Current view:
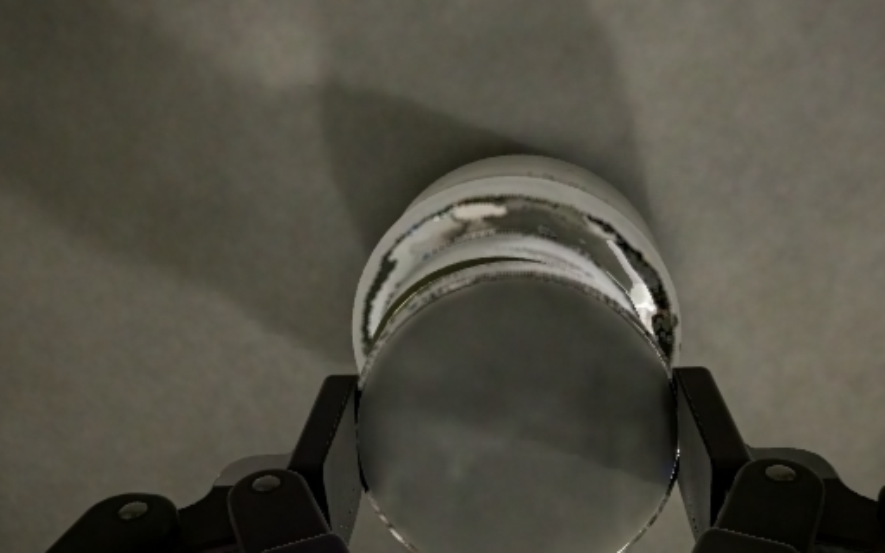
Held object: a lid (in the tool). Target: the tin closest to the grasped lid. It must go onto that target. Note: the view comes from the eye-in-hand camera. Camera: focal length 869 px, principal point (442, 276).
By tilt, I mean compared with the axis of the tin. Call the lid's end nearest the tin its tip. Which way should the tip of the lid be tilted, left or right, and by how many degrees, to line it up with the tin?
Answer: Right, 3.4 degrees

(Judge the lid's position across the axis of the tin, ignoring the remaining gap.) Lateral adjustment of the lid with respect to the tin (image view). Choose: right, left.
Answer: Left

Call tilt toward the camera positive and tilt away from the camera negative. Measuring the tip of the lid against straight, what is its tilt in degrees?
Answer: -10.9°
